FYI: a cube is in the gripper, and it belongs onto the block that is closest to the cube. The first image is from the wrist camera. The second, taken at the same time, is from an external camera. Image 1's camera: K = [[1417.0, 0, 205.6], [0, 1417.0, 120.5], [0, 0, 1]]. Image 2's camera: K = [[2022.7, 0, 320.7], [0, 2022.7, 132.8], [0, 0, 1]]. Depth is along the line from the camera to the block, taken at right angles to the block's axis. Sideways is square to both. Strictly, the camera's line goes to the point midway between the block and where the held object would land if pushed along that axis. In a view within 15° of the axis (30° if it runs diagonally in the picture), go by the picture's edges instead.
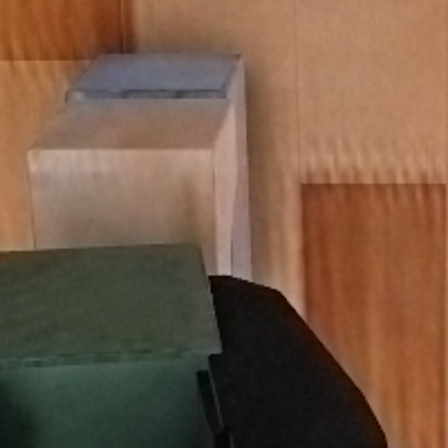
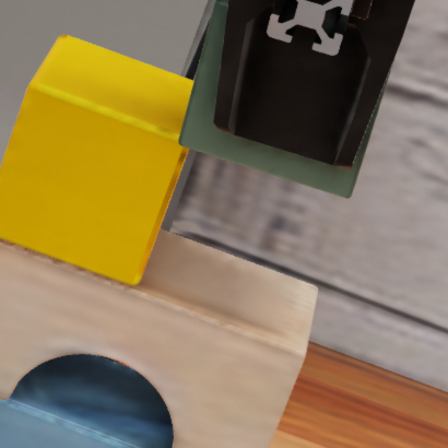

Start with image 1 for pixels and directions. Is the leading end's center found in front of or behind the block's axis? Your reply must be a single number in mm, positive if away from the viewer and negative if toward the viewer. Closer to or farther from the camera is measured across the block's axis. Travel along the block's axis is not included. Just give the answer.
0.7
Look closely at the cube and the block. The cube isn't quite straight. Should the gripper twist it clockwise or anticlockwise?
anticlockwise
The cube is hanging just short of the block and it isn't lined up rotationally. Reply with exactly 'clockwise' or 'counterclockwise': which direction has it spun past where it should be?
clockwise
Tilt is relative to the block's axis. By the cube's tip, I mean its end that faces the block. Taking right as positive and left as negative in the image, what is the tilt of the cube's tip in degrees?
-13°
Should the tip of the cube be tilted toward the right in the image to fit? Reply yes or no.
yes
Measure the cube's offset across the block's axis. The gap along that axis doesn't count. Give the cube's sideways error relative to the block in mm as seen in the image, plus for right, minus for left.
+3.2 mm
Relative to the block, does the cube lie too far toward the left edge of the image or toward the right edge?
It lies too far toward the right edge.
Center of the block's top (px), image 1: [123, 246]
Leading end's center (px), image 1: [97, 346]
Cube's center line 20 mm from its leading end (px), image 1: [100, 428]
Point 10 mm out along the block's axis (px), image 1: [110, 270]
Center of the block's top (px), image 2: [231, 287]
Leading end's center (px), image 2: [279, 130]
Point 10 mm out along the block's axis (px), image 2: [250, 238]
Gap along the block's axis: 31.4 mm
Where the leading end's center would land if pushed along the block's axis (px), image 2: [218, 288]
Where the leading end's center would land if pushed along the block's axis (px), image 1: [139, 258]
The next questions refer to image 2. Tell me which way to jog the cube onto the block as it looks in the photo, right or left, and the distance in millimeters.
Right, 2.0 millimeters
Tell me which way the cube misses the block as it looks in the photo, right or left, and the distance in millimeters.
Left, 2.0 millimeters
